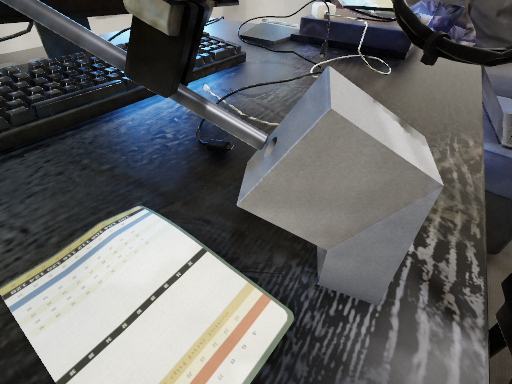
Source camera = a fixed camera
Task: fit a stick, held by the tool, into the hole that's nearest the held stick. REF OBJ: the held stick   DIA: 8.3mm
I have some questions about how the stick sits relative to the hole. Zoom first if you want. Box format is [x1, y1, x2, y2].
[200, 80, 300, 180]
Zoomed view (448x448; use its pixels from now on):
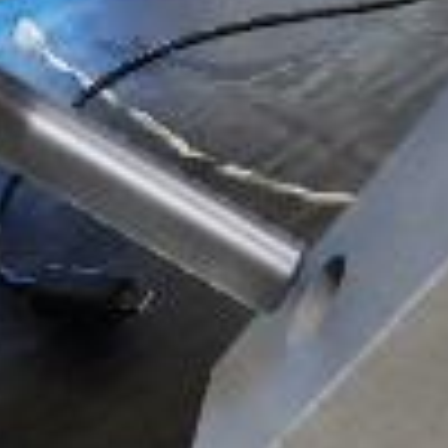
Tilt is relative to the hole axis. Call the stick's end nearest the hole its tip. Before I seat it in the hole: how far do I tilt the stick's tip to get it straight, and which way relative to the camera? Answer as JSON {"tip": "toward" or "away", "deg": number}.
{"tip": "away", "deg": 12}
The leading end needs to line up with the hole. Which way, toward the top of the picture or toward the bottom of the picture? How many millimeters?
Down, 0.1 mm
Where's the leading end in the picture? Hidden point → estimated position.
x=292, y=284
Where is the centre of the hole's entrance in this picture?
x=316, y=299
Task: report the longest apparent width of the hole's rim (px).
105 px
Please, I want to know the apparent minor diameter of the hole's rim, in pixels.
28 px
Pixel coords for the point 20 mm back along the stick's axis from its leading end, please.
x=124, y=186
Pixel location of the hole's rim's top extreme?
x=342, y=254
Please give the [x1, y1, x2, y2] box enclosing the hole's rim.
[288, 254, 345, 345]
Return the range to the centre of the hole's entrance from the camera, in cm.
13.9 cm
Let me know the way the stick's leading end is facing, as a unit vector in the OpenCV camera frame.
[0.87, 0.49, 0.09]
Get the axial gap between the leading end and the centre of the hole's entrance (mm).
3.1 mm
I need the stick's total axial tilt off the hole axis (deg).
12°
